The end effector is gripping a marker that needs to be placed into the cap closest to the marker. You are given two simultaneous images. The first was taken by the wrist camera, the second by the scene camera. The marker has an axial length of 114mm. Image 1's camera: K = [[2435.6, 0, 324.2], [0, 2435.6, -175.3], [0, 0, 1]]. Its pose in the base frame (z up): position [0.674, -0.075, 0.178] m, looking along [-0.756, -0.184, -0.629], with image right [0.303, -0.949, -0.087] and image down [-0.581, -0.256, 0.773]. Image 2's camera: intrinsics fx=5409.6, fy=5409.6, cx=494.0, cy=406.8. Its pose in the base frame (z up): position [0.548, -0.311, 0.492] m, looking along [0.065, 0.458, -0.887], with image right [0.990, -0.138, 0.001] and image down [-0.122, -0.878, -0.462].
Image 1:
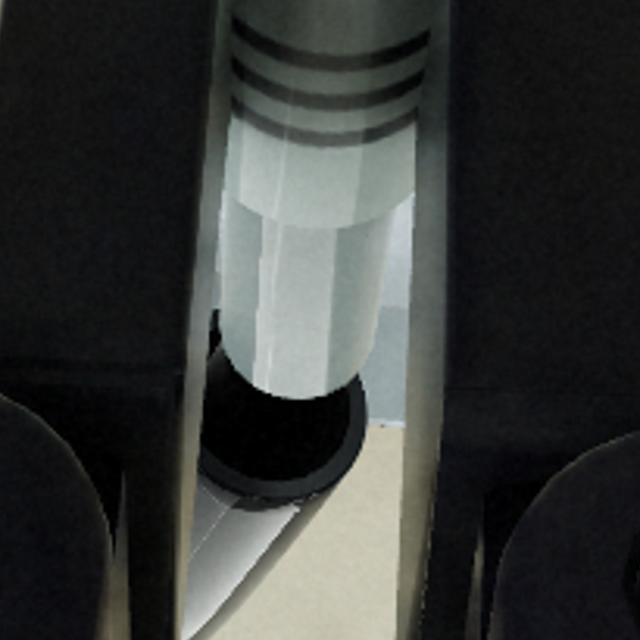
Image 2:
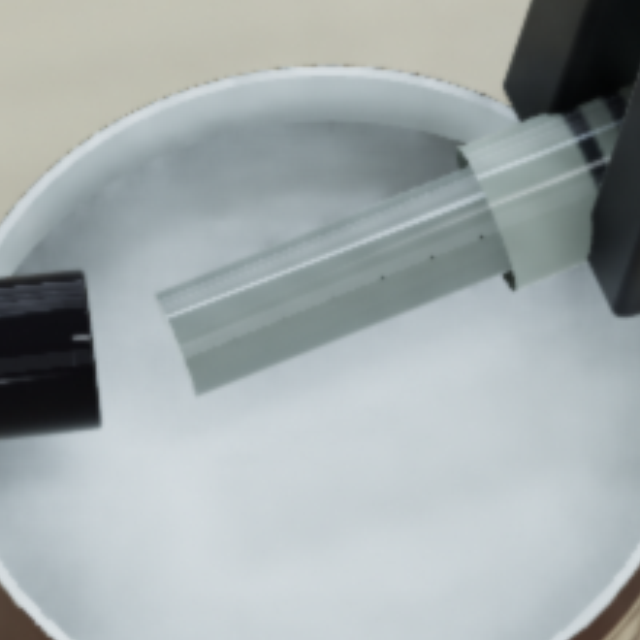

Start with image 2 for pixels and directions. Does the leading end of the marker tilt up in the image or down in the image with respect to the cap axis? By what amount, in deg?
Down, 15°
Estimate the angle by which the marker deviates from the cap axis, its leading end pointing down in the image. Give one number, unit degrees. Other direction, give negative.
+15
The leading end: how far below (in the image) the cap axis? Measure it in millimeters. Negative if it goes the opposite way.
+0.5
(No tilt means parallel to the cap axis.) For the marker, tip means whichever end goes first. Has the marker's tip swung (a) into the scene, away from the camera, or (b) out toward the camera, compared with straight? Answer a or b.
b
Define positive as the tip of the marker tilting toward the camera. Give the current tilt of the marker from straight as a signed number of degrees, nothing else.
2
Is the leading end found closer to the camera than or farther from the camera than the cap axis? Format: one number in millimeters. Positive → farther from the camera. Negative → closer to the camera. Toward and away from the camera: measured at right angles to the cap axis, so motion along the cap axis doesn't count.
+1.6
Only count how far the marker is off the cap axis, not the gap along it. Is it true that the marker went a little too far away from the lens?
Yes
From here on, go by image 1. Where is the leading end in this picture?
(297, 324)
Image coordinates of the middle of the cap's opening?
(267, 397)
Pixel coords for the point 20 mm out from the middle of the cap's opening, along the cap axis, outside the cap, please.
(375, 241)
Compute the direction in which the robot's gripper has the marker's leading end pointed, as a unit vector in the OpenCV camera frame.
[-0.05, 0.56, 0.83]
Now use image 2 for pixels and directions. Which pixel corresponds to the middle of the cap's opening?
(93, 348)
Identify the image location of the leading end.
(175, 345)
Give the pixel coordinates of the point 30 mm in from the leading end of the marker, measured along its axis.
(522, 204)
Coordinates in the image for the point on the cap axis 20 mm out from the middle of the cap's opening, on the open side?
(344, 319)
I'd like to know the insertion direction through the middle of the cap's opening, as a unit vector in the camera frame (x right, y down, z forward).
[-0.99, 0.12, -0.08]
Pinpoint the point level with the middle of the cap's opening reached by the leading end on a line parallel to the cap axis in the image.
(94, 355)
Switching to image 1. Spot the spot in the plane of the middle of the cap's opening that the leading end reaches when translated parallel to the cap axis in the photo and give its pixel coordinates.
(265, 371)
